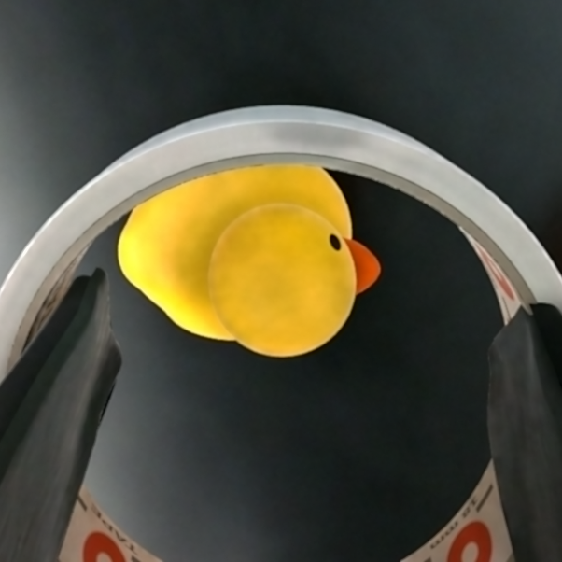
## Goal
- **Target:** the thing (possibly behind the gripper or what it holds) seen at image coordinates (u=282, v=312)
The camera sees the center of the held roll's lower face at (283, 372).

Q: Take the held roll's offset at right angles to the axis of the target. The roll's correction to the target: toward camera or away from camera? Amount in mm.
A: Toward camera, 7.0 mm.
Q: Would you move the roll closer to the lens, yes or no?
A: Yes
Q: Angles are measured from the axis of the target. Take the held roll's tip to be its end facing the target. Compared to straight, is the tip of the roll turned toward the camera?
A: No
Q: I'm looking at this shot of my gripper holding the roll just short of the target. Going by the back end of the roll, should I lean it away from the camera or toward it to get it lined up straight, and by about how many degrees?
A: Away from the camera, 6.3°
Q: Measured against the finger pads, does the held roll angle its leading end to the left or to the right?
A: left
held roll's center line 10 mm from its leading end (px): (284, 405)
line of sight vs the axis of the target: 29.1°
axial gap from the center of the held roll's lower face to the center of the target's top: 6.7 mm
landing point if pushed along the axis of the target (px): (282, 349)
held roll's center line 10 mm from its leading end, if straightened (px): (284, 412)
